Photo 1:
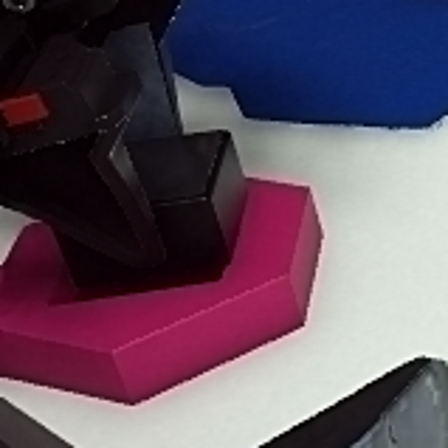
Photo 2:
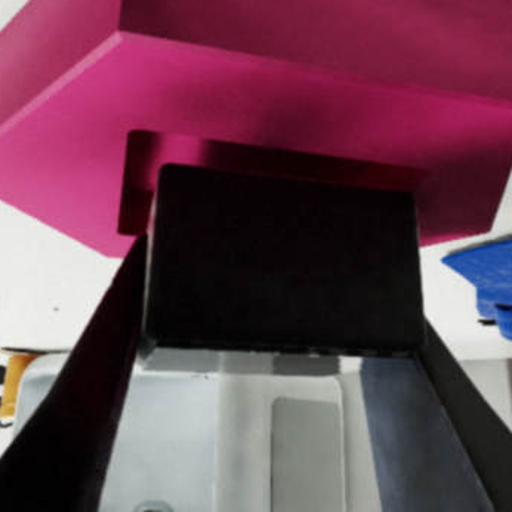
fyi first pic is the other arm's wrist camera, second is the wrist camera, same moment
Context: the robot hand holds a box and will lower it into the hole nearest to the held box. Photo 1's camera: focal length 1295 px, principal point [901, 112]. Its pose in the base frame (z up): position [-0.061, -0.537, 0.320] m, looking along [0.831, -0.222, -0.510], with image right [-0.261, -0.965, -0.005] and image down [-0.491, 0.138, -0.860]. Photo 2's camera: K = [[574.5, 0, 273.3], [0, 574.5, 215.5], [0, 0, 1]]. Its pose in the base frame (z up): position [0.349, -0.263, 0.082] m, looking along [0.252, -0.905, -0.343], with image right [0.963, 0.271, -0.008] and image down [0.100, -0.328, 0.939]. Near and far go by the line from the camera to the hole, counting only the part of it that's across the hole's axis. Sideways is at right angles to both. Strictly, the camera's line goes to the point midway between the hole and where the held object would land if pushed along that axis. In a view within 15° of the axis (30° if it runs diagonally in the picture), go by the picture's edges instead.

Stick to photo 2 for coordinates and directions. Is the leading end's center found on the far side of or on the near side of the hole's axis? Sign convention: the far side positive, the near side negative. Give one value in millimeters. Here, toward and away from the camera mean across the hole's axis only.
5.5
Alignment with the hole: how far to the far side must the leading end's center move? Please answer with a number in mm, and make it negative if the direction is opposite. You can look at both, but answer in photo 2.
-5.5
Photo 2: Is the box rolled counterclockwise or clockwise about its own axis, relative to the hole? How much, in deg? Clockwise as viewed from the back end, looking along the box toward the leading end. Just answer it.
1 degree counterclockwise
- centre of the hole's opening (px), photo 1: [151, 249]
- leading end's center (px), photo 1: [168, 240]
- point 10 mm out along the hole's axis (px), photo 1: [143, 226]
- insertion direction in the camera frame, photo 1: [0.01, 0.86, 0.51]
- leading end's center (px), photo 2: [262, 219]
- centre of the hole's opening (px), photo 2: [252, 207]
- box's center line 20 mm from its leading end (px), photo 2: [260, 310]
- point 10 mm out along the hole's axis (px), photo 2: [251, 253]
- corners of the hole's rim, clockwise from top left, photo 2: [128, 127], [435, 170], [324, 253], [116, 234]
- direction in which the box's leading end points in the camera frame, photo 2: [0.01, -0.94, 0.34]
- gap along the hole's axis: 0.5 mm
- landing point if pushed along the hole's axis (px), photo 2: [262, 216]
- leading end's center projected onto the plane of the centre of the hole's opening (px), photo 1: [168, 241]
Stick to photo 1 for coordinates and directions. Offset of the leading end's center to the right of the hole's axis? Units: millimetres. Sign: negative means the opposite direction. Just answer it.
5.8
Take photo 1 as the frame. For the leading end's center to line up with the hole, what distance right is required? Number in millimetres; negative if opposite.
-5.8
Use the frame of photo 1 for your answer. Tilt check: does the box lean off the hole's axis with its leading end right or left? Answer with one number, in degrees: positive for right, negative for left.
0
